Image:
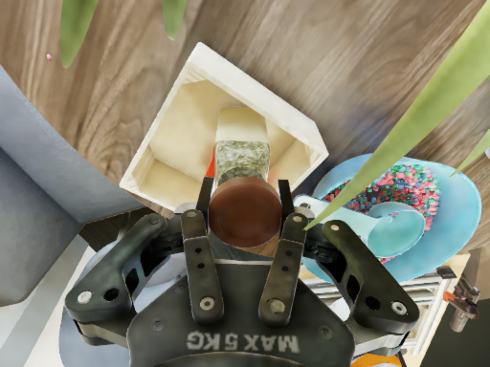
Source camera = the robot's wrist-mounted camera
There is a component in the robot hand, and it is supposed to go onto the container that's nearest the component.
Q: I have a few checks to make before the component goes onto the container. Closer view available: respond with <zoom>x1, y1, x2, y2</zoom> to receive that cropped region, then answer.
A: <zoom>170, 140, 300, 270</zoom>
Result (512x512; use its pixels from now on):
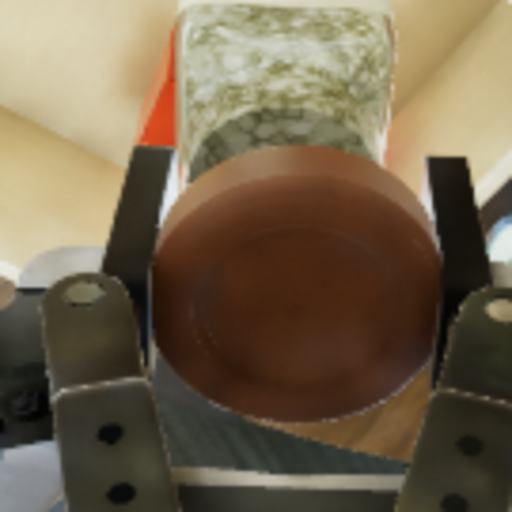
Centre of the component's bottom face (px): (296, 268)
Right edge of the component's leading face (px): (441, 268)
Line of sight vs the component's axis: 33 deg
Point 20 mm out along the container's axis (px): (282, 263)
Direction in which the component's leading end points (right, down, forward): [0.00, -0.48, 0.88]
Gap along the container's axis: 27.8 mm
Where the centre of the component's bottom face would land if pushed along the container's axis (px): (296, 164)
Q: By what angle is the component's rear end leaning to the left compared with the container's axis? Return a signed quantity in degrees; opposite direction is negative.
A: 0
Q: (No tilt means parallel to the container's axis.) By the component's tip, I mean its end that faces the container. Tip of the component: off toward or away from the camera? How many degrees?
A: Away, 8°
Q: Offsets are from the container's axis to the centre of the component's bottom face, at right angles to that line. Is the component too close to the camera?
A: Yes.
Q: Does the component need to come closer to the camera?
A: No.
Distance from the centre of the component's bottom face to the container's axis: 6.1 mm
